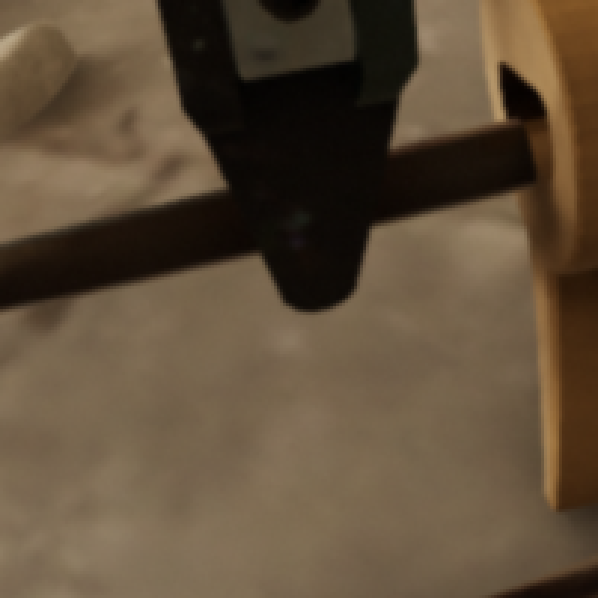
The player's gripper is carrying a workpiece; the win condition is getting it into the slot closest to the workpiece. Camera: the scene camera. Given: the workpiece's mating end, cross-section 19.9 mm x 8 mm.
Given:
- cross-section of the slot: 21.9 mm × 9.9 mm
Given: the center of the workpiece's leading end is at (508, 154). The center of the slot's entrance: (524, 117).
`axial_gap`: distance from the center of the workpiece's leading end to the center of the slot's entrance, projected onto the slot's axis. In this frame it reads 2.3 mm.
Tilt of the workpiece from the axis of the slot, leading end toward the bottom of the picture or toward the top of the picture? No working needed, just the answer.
Up

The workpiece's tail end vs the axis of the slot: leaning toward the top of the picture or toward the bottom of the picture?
Down

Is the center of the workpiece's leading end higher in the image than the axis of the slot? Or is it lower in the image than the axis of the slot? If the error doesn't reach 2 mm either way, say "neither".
Lower

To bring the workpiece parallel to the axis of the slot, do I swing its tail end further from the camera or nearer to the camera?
Further

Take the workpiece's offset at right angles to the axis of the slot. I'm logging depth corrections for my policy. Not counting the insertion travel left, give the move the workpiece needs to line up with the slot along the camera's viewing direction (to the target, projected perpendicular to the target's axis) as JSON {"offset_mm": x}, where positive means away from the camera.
{"offset_mm": -3}

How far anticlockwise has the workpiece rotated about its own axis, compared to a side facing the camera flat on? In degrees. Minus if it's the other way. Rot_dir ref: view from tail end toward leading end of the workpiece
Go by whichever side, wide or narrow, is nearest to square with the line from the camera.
-2

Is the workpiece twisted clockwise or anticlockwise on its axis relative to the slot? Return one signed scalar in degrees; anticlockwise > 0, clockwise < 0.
19

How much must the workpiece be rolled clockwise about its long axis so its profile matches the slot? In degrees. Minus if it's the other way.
19

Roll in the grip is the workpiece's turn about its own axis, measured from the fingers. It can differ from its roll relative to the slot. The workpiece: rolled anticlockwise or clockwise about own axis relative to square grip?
Anticlockwise

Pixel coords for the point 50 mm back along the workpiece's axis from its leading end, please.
(106, 251)

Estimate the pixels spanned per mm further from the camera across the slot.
1.9

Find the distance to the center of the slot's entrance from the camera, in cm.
10.9 cm

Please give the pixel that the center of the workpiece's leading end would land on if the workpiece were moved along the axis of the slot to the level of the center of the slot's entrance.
(526, 150)

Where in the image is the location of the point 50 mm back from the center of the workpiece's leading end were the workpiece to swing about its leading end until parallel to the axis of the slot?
(110, 236)
